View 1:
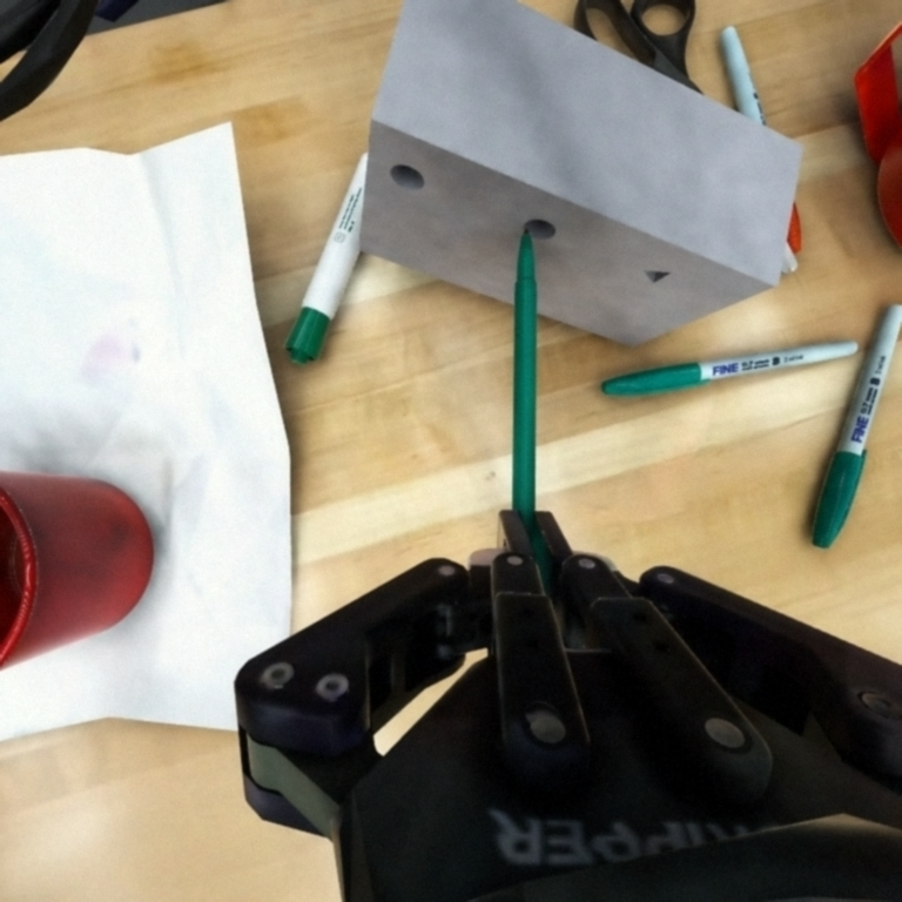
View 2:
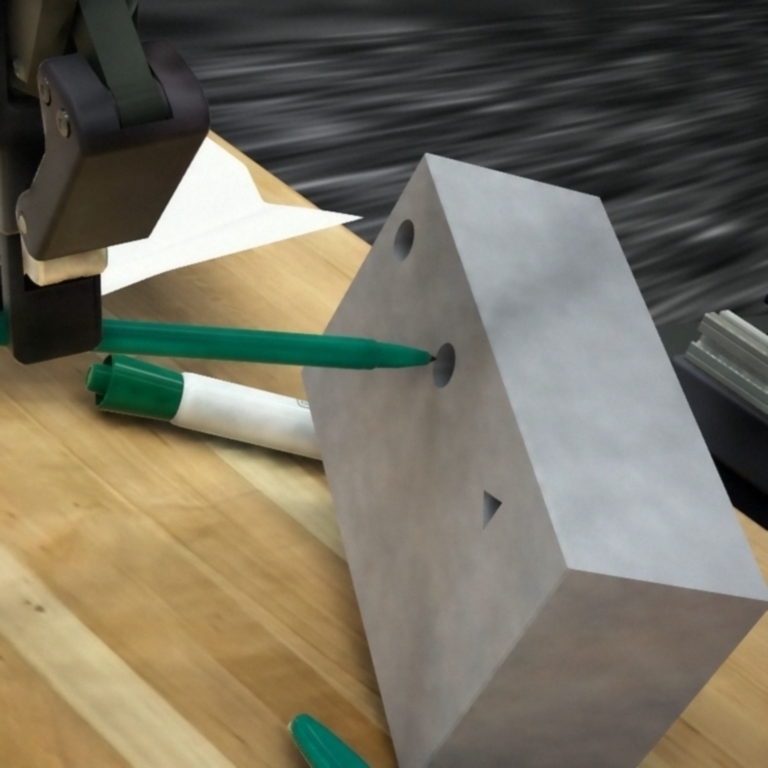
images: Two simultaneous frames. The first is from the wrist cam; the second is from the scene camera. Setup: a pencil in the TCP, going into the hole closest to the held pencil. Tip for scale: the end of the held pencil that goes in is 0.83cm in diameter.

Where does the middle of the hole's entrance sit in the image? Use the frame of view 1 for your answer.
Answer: [539, 229]
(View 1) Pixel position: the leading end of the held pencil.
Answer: [526, 228]
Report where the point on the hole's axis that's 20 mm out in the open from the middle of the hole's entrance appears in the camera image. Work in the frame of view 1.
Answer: [527, 279]
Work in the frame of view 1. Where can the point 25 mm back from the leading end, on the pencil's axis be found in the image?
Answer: [525, 292]
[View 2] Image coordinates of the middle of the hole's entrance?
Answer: [443, 365]
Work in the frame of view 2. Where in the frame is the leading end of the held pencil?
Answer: [436, 359]
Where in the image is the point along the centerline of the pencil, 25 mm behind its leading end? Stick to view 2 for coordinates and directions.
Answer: [360, 353]
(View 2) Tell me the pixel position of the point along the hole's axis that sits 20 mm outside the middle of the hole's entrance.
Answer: [377, 351]
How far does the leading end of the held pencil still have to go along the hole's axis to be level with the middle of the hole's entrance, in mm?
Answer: 0.2 mm
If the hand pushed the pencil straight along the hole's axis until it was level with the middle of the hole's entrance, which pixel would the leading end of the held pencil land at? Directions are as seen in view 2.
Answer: [437, 359]
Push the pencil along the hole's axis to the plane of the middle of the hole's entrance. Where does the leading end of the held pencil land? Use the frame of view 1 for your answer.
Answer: [526, 228]
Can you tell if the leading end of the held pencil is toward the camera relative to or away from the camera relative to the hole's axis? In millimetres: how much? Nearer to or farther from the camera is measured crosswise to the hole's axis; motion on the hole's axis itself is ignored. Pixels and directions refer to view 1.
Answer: 0.6 mm away
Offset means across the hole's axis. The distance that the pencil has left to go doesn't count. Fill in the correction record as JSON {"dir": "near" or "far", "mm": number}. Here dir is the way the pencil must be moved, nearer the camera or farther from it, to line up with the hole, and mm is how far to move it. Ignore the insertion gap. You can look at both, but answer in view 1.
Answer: {"dir": "near", "mm": 0.6}
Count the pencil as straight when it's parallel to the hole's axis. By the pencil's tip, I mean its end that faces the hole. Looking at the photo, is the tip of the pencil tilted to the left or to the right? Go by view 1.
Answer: To the left.
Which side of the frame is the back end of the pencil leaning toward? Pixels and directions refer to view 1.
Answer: Right
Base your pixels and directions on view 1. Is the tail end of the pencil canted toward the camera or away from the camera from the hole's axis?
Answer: away
